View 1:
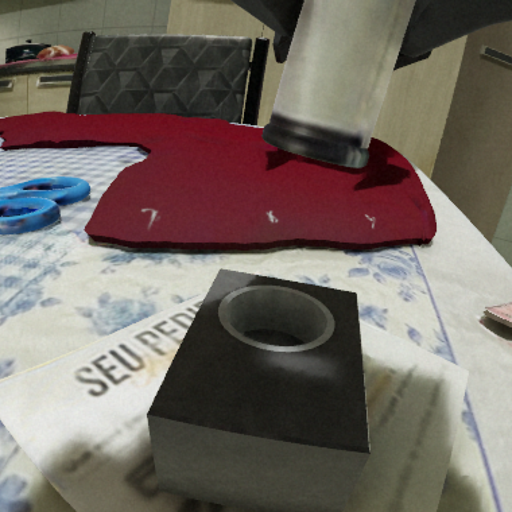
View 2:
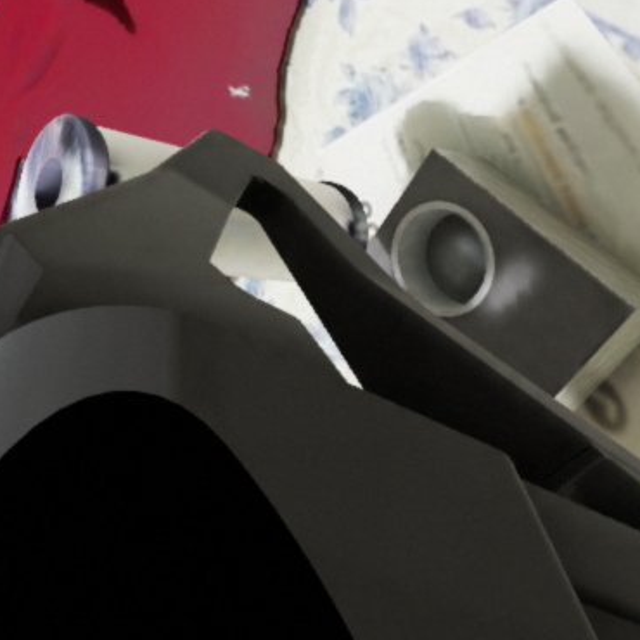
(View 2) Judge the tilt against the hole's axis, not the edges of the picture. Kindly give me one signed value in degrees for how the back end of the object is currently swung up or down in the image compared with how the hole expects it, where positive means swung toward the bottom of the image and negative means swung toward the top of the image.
-6°
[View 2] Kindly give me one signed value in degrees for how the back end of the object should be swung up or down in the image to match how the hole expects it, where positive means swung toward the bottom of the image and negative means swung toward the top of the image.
+6°
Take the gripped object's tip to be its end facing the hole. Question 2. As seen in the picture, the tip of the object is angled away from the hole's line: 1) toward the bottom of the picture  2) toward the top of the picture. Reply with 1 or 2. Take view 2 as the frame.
1
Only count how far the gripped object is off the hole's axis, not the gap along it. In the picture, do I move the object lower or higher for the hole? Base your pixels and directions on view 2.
Move it lower in the picture.
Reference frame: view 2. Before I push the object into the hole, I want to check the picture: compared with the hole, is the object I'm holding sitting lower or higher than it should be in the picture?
higher
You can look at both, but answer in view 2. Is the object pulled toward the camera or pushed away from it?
pushed
